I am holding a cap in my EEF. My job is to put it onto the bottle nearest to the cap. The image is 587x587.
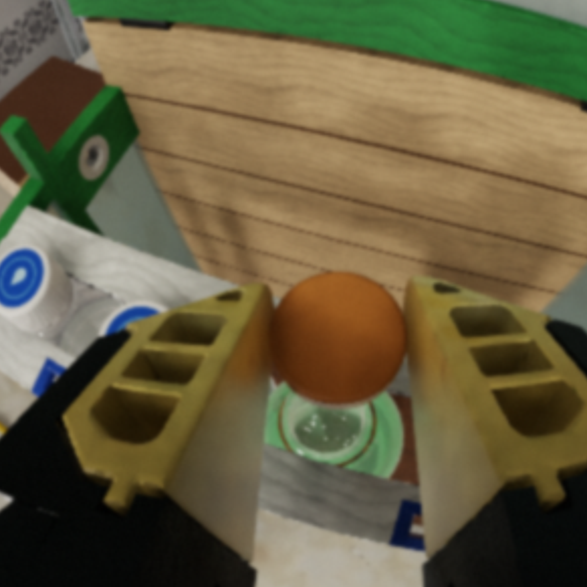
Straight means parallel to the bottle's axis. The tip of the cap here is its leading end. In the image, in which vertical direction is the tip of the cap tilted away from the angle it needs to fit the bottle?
Up
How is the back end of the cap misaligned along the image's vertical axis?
Tilted down
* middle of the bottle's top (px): (326, 415)
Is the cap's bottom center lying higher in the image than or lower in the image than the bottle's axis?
higher
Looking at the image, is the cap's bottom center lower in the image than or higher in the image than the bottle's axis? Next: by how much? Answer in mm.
higher, 13 mm
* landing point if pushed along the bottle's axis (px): (337, 372)
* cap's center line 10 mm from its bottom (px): (338, 337)
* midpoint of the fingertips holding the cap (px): (338, 298)
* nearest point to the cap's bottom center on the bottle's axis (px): (324, 399)
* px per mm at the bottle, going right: 3.6
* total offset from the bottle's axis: 13 mm
